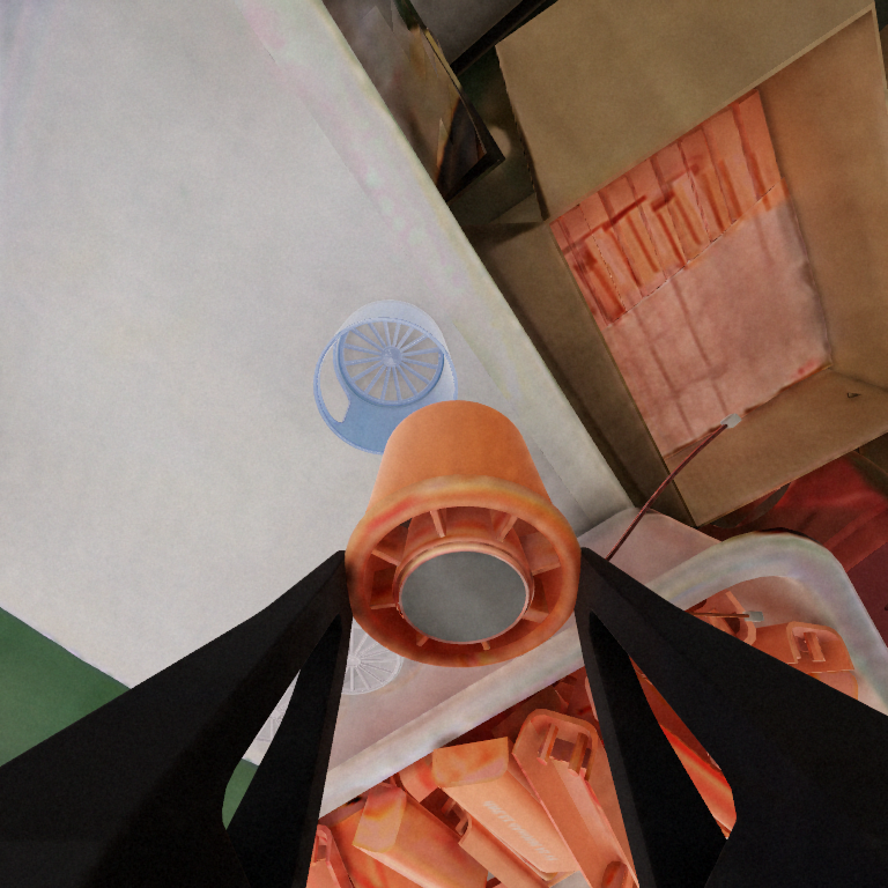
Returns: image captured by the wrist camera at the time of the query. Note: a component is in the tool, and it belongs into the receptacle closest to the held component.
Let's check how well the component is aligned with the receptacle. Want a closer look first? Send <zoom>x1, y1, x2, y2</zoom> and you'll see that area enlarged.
<zoom>210, 200, 650, 640</zoom>
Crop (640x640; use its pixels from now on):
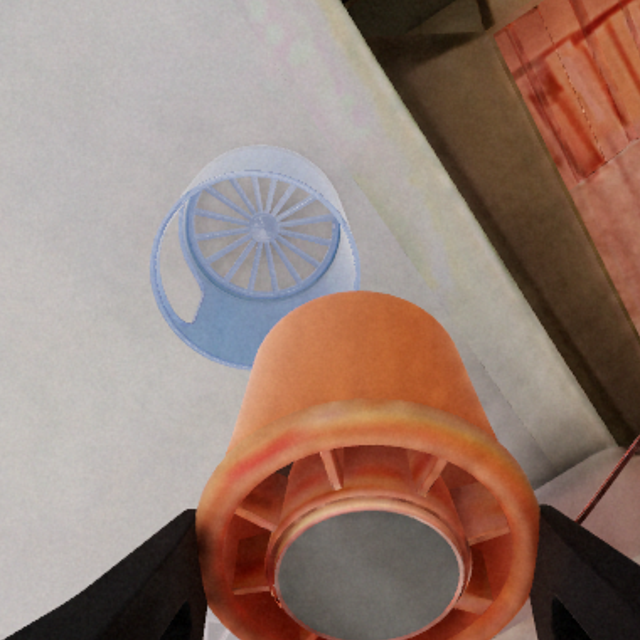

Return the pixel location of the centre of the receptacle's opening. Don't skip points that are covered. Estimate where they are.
(256, 277)

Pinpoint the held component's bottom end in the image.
(357, 387)

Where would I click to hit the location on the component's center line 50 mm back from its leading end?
(366, 539)

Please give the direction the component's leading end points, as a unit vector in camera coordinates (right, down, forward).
[-0.01, -0.47, 0.88]

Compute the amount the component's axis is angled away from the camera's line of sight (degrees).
31°

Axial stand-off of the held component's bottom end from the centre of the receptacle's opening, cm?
3.44 cm

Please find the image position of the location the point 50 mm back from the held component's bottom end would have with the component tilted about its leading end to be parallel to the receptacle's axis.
(383, 526)

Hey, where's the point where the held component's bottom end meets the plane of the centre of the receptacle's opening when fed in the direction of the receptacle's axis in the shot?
(346, 330)

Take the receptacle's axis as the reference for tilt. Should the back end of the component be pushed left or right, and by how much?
Right, 3°

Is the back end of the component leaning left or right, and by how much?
Left, 3°

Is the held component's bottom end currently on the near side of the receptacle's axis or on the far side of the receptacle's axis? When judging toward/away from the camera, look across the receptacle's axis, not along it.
far side

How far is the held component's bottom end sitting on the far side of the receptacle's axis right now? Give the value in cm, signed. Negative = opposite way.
+1.63

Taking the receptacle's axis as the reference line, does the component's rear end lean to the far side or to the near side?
far side
